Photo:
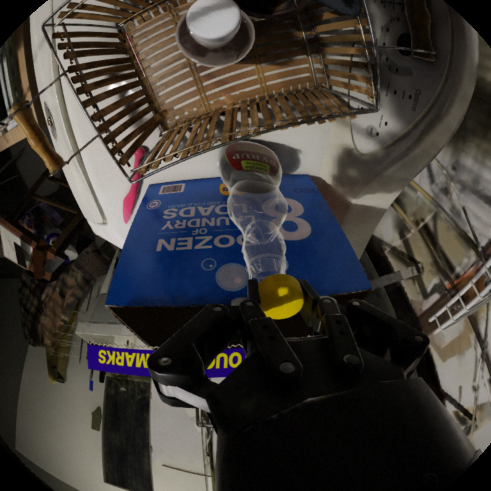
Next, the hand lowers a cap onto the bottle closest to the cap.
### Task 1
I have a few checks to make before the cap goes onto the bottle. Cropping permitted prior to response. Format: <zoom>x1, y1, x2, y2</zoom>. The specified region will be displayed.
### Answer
<zoom>210, 240, 310, 340</zoom>
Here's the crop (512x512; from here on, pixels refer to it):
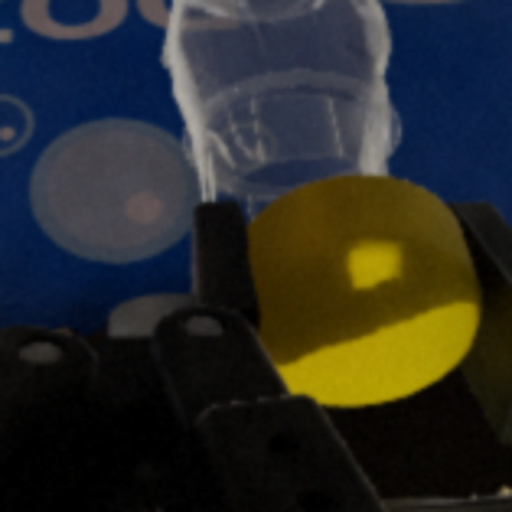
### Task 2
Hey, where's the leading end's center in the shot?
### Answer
[349, 261]
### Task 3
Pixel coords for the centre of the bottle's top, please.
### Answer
[297, 208]
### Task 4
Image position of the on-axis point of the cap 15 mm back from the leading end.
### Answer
[364, 334]
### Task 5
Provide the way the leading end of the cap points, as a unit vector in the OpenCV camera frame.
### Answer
[-0.03, -0.53, 0.85]
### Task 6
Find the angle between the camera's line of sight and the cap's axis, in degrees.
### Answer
45°
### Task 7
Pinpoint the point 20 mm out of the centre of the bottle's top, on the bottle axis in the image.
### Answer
[315, 320]
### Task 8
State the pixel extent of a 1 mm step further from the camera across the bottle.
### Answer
3.5
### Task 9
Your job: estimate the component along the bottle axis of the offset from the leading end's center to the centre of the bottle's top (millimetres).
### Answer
11 mm
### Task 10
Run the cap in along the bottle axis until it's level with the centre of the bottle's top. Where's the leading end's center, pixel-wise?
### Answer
[337, 201]
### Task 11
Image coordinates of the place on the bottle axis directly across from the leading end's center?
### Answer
[306, 268]
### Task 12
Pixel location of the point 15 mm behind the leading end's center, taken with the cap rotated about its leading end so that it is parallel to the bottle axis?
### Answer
[366, 349]
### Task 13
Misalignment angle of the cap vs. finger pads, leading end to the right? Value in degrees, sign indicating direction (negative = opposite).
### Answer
-1
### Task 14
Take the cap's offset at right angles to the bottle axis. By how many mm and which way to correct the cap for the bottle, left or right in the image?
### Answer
7 mm left
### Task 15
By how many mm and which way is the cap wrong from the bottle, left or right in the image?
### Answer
7 mm right
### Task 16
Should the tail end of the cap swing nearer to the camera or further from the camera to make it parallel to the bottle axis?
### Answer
Further
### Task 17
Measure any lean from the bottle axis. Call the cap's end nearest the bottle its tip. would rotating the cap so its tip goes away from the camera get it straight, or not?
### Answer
no
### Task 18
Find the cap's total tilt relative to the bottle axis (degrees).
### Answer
15°
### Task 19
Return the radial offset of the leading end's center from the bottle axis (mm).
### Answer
7 mm
